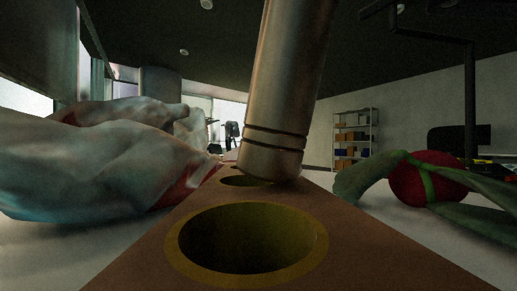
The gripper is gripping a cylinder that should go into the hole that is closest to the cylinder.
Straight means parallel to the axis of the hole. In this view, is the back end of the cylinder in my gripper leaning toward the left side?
No

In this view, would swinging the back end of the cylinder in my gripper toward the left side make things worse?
No

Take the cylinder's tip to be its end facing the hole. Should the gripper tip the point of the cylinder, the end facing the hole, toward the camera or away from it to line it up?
Toward the camera

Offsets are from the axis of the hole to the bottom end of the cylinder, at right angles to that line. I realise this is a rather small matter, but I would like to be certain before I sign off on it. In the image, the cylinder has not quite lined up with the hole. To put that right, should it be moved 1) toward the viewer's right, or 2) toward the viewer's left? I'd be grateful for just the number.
2

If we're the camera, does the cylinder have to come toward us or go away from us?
away from us
